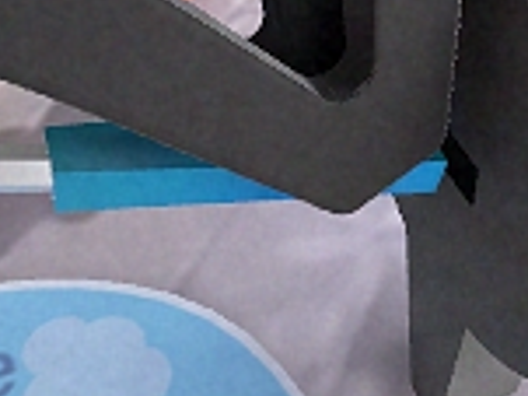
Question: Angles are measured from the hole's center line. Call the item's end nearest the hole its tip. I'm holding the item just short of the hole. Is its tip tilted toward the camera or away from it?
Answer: Away from the camera.

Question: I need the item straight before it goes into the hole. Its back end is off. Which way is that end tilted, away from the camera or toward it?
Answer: Toward the camera.

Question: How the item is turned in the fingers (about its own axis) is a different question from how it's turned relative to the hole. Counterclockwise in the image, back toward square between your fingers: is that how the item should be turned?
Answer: Yes

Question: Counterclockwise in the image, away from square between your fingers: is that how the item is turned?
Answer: No

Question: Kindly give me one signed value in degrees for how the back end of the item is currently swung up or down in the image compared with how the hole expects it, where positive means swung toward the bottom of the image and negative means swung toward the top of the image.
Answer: -13°

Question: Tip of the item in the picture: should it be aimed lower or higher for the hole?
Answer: higher

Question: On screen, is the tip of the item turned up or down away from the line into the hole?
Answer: down

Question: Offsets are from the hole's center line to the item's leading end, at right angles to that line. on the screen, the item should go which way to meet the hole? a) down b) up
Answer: a

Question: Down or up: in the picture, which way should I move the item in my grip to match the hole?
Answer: down
